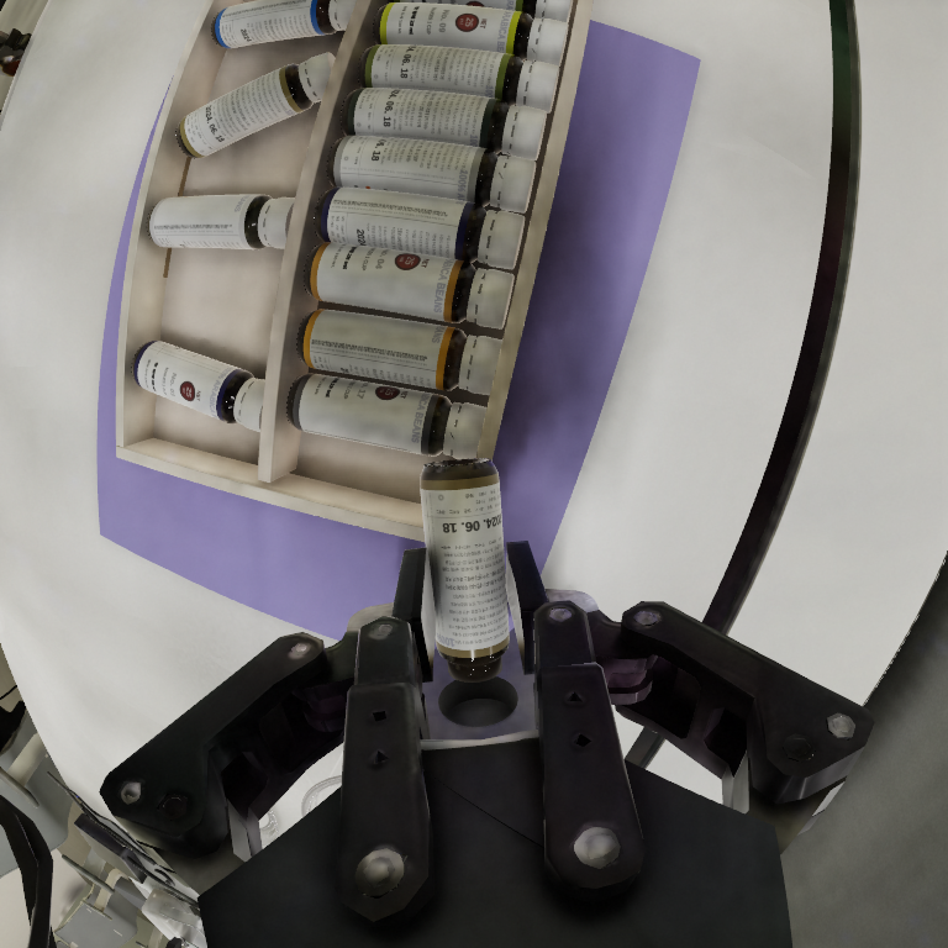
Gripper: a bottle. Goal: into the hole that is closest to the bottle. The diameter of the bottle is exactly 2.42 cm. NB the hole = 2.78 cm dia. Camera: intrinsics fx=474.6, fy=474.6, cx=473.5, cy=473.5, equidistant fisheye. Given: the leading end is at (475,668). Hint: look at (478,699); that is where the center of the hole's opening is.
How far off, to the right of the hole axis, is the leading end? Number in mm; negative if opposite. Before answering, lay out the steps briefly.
Leading end at (475,668), hole at (478,699)
Gap along the axis ≈ 12.7 mm
Pushed straight in, it lands at (477,695)
Its miss has a component of 0.2 px to the left
Scale that way ≈ 2.86 px/mm
Offset = 0.2 / 2.86 = 0.1 mm
=> -0.1
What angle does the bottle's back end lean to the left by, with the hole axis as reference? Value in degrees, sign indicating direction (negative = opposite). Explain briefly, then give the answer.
Leading end at (475,668)
50 mm back along its center line: (463,526)
If it were straight, that would be at (463,534)
The difference has a component of 0.2 px to the left
At about 3.34 px/mm, that's 0.2 / 3.34 = 0.1 mm
Its back end leans asin(0.1 / 50) = 0° that way
=> 0
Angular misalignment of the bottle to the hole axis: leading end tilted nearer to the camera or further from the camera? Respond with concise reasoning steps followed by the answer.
Leading end at (475,668)
50 mm back along its center line: (463,526)
If it were straight, that would be at (463,534)
The difference has a component of 10.5 px further from the camera
At about 1.27 px/mm, that's 10.5 / 1.27 = 8.3 mm
Its back end leans asin(8.3 / 50) = 10° that way, so its leading end points nearer to the camera
=> Nearer
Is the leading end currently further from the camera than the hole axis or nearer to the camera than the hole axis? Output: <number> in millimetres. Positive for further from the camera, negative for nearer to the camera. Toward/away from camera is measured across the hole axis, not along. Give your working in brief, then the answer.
Leading end at (475,668), hole at (478,699)
Gap along the axis ≈ 12.7 mm
Pushed straight in, it lands at (477,695)
Its miss has a component of 3.4 px further from the camera
Scale that way ≈ 1.87 px/mm
Offset = 3.4 / 1.87 = 1.8 mm
=> 1.8
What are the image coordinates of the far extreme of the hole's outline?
(475,674)
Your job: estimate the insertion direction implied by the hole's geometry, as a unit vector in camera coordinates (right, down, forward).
[0.07, 0.96, 0.27]
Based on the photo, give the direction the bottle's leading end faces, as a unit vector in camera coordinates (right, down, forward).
[0.08, 0.99, 0.11]
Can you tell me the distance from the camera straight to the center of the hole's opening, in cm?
17.2 cm
